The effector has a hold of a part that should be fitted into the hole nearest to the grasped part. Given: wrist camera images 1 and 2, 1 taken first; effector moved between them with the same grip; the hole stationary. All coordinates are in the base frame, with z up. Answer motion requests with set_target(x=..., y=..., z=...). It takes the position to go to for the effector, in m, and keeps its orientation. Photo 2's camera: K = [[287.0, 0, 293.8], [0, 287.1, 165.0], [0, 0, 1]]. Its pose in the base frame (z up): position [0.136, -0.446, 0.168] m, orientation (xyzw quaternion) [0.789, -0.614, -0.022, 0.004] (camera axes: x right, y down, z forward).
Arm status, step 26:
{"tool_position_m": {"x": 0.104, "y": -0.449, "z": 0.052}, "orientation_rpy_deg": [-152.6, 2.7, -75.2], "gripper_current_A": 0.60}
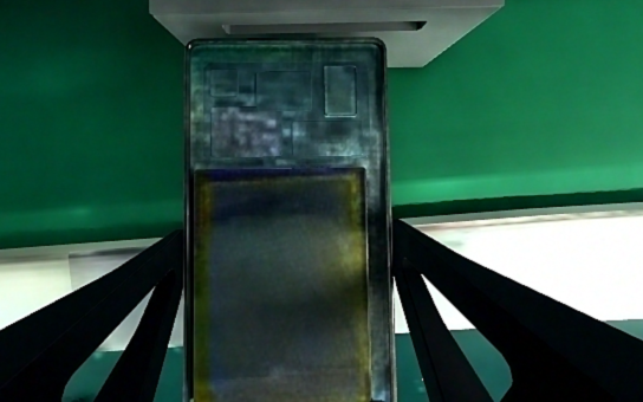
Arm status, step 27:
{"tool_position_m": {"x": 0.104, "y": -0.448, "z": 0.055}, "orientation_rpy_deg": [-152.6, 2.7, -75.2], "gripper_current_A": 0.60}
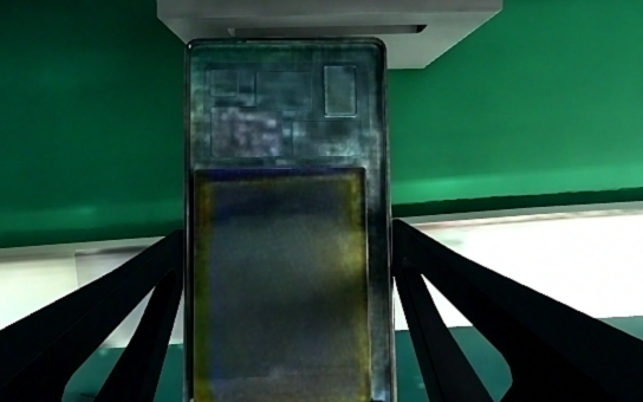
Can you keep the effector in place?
set_target(x=0.104, y=-0.448, z=0.055)

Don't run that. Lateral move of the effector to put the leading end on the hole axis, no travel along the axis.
set_target(x=0.108, y=-0.464, z=0.051)
